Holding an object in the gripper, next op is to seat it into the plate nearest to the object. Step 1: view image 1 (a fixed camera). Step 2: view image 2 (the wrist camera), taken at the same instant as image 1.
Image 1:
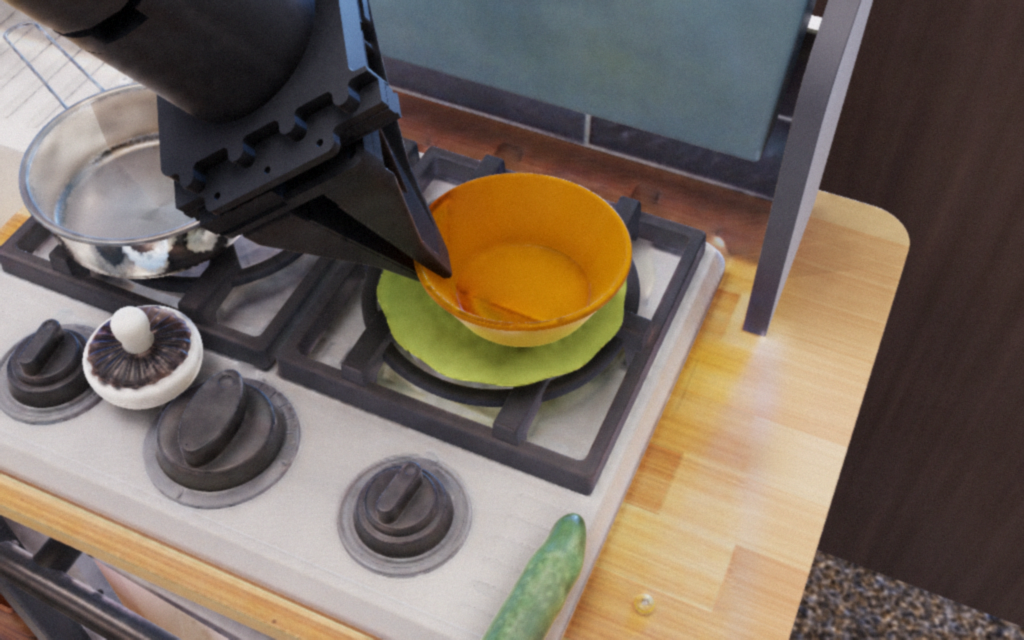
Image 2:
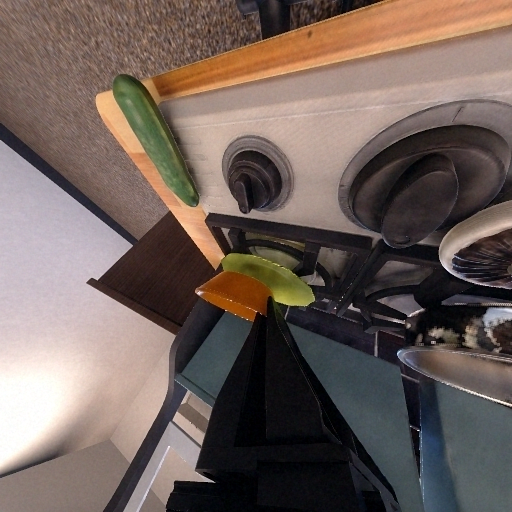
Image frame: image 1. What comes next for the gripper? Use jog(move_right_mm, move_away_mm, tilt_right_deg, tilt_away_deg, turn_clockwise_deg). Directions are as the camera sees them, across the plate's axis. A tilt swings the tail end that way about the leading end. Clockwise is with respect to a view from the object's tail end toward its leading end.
jog(-5.6, 17.1, 1, -4, 0)
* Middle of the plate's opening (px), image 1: (508, 280)
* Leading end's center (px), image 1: (522, 296)
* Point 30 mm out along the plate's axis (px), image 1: (507, 228)
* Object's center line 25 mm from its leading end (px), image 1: (521, 247)
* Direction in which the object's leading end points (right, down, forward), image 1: [0.02, 0.68, 0.73]
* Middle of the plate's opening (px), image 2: (264, 283)
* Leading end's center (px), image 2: (247, 283)
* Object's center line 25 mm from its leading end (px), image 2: (236, 308)
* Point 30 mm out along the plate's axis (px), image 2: (253, 311)
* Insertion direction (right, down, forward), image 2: [0.40, -0.78, 0.49]
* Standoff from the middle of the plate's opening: 11 mm
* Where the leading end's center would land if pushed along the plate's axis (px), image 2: (251, 274)
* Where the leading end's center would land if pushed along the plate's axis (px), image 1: (522, 314)

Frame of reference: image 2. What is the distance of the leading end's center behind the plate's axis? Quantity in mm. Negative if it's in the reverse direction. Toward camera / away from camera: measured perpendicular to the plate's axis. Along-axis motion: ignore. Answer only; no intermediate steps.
-8

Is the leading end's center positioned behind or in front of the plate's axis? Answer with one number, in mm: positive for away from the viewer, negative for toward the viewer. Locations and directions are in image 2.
-8
